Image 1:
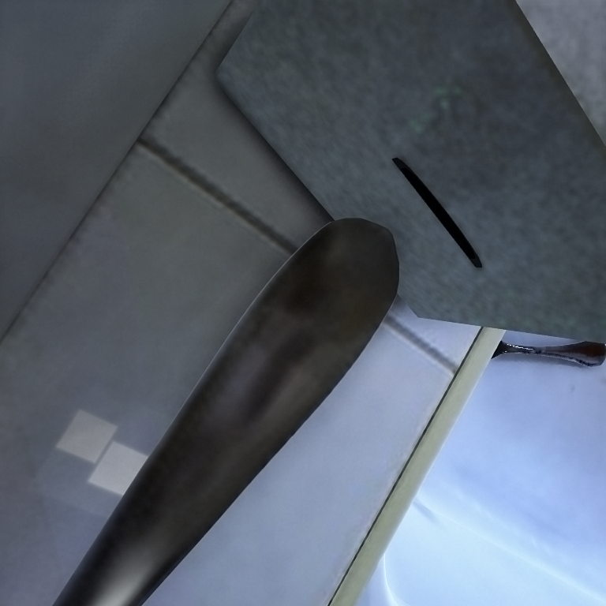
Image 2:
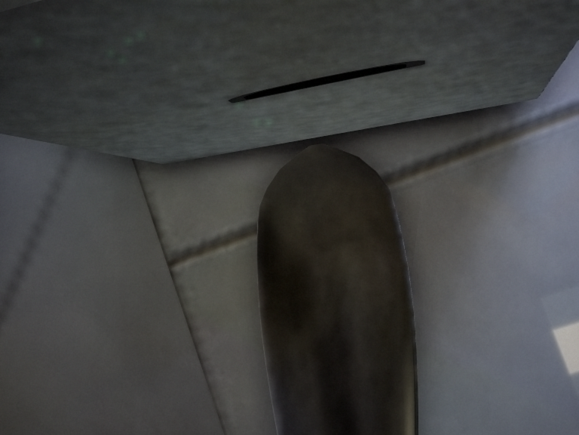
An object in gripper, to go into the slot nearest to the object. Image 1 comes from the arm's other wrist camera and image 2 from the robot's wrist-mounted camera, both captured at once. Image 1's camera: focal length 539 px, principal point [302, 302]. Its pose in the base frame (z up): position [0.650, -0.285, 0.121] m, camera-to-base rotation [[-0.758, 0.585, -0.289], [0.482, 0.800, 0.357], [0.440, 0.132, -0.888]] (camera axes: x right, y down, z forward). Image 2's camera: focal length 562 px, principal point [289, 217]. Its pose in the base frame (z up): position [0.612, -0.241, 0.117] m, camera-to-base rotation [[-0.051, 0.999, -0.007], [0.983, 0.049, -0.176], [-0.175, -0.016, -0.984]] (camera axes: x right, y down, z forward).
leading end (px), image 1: [387, 231]
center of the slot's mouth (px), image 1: [441, 214]
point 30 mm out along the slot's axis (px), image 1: [332, 337]
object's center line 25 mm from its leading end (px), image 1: [307, 332]
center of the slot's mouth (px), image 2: [320, 81]
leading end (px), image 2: [315, 146]
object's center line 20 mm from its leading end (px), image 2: [331, 287]
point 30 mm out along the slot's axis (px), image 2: [350, 312]
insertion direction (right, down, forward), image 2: [-0.12, -0.99, 0.04]
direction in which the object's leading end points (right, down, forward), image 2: [-0.10, -0.98, 0.17]
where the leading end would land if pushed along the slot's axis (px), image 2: [309, 96]
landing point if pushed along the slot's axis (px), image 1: [411, 205]
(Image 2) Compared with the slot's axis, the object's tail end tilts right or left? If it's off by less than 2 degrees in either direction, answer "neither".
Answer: neither
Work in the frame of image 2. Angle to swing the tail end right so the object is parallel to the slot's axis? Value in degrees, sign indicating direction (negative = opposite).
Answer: 1
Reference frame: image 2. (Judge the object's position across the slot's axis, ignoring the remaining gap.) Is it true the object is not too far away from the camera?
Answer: No
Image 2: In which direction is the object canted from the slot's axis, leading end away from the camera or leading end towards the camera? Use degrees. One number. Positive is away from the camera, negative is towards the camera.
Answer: 8
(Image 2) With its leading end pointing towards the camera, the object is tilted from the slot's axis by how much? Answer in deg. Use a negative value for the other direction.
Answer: -8
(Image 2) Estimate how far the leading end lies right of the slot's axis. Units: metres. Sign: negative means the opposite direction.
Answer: -0.0018
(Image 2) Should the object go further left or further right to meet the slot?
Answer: right
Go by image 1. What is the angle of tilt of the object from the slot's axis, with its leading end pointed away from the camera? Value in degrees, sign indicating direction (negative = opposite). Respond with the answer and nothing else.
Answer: 7
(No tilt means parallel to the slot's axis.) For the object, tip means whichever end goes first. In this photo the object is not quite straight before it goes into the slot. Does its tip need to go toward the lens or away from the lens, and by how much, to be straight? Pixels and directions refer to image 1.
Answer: Toward the lens, 7°
